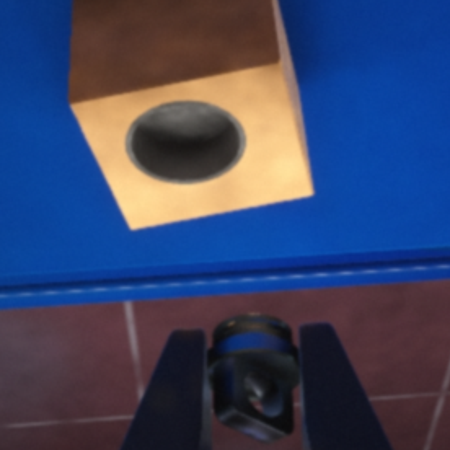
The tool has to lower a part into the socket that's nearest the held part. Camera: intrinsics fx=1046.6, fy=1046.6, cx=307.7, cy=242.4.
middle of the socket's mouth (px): [186, 144]
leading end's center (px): [252, 334]
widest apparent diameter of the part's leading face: 80 px
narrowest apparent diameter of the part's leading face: 43 px
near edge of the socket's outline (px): [182, 105]
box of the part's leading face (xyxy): [212, 311, 292, 355]
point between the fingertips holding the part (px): [243, 344]
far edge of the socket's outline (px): [189, 180]
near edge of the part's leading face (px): [251, 311]
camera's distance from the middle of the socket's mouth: 16.4 cm
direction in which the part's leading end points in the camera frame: [-0.05, -0.79, 0.61]
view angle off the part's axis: 57 deg
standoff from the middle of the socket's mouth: 40.2 mm
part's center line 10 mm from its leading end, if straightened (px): [258, 403]
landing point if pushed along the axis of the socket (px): [232, 110]
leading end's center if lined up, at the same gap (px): [197, 366]
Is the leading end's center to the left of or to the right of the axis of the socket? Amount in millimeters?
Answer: right, 7.4 mm
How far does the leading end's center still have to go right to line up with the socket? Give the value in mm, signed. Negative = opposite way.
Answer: -7.4
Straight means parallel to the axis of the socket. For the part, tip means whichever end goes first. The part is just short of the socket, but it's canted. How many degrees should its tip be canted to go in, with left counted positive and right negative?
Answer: +3°
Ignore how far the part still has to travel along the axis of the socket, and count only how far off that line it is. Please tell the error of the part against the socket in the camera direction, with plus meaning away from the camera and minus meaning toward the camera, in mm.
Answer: -6.6 mm
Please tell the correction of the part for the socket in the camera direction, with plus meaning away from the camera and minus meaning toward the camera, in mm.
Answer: +6.6 mm
